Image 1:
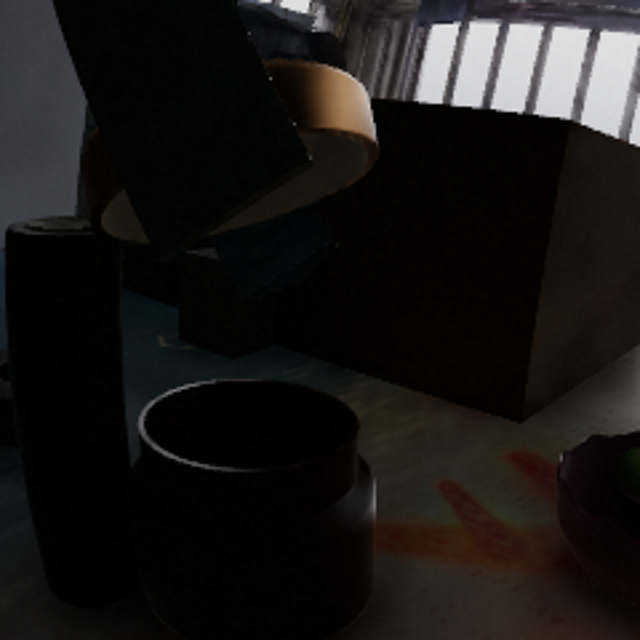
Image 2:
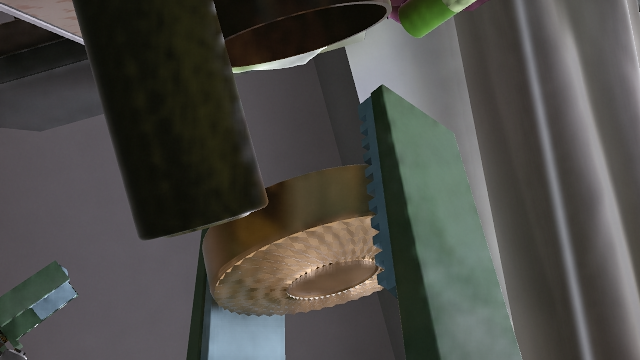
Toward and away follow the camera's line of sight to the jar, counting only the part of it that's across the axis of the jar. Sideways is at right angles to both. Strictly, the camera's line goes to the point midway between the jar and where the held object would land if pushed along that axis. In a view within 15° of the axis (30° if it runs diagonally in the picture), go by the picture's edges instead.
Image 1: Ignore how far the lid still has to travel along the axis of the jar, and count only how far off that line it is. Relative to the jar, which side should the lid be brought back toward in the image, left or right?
Right
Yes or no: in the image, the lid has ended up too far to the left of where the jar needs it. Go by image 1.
Yes
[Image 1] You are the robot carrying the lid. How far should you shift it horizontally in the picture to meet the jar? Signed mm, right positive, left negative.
+4.6 mm
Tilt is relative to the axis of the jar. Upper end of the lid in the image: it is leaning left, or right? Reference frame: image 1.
left
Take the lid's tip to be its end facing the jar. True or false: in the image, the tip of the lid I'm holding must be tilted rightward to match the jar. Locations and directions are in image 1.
False
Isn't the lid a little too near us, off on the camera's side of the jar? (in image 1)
Yes
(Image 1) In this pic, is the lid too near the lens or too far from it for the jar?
Too near
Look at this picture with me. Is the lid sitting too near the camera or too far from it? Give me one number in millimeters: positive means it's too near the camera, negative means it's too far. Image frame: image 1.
+4.6 mm
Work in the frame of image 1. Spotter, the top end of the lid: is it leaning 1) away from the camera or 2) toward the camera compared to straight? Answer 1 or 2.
1
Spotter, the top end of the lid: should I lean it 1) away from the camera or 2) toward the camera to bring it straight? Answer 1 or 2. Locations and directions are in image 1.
2
